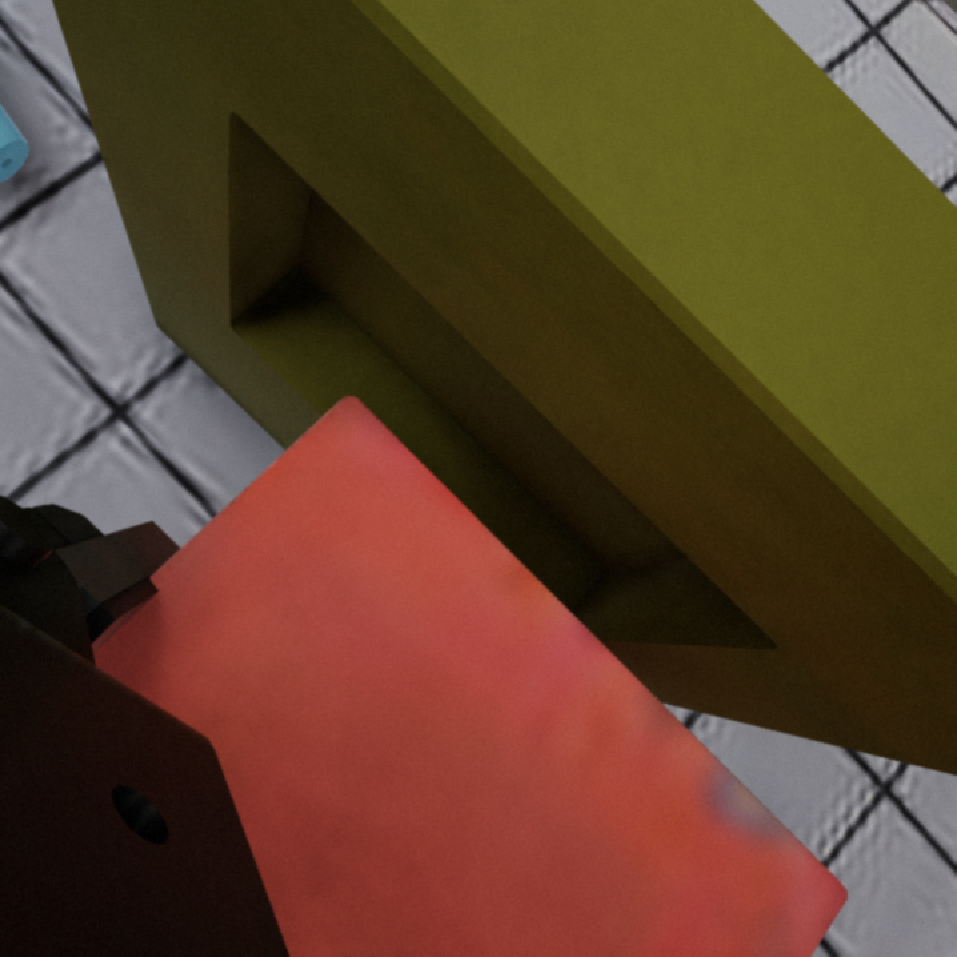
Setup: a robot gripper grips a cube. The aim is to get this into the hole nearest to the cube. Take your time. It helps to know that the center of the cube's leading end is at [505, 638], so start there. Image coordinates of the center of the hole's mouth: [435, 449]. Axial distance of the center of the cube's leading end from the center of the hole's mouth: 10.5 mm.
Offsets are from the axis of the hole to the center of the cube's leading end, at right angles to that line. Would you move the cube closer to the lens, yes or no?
Yes
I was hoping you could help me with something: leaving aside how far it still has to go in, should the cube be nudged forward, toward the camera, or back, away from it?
forward
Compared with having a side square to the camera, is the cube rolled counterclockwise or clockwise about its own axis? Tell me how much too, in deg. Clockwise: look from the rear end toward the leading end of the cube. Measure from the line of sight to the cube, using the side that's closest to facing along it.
clockwise, 14°
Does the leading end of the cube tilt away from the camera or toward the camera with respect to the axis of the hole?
away
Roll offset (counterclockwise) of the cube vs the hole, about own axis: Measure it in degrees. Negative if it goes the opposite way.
-1
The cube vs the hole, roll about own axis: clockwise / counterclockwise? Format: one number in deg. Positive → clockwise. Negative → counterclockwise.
1
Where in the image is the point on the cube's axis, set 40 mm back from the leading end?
[283, 889]
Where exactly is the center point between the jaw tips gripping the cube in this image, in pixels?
[352, 847]
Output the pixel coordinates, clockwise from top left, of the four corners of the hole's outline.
[219, 96], [799, 666], [549, 636], [230, 327]
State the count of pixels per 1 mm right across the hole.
7.7
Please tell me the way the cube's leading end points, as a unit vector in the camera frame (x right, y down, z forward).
[0.67, -0.68, 0.29]
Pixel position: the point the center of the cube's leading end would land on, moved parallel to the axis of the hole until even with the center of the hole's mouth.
[556, 578]
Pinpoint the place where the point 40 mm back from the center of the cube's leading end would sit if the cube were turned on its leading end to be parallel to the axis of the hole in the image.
[288, 891]
